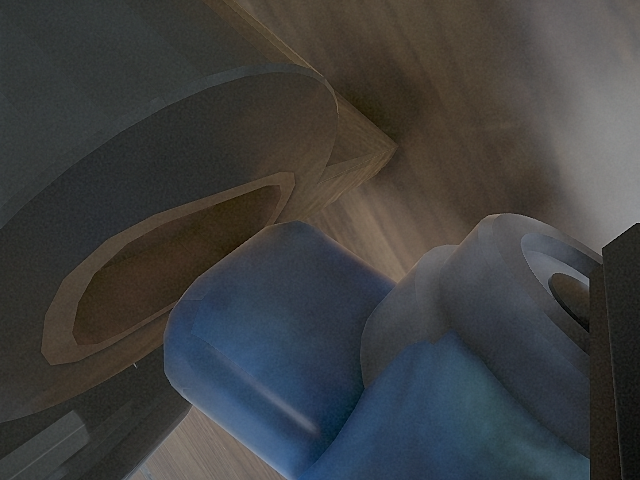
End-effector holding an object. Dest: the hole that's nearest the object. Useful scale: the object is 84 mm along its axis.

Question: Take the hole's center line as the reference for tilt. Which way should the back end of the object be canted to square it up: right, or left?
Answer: It should be canted left.
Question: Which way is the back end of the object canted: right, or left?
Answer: It's canted right.
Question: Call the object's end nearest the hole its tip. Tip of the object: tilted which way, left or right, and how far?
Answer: 9° to the left
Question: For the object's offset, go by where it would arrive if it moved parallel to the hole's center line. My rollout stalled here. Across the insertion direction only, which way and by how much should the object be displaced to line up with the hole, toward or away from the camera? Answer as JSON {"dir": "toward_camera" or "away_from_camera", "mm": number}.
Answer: {"dir": "toward_camera", "mm": 2.8}
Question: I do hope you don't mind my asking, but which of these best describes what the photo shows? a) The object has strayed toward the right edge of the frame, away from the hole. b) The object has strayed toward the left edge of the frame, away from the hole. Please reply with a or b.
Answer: a
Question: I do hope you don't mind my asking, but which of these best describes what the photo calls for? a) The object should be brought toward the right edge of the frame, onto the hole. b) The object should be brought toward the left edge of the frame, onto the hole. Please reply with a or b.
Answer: b
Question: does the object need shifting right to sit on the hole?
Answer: no
